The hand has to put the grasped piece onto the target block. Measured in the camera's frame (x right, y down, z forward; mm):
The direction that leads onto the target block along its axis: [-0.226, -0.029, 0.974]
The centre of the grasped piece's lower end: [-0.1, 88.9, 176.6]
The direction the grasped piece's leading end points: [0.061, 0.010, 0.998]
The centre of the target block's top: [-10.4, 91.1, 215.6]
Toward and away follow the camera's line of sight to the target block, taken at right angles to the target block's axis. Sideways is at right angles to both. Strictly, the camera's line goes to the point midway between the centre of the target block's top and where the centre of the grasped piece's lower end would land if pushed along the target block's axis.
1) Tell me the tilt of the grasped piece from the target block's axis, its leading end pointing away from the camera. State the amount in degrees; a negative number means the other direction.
9
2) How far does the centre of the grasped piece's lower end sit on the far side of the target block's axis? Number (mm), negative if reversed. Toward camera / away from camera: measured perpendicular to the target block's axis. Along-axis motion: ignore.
-3
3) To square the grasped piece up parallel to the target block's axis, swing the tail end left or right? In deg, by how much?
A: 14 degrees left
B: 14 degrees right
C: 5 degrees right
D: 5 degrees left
B
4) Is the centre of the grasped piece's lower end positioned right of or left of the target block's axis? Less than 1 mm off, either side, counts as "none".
Right
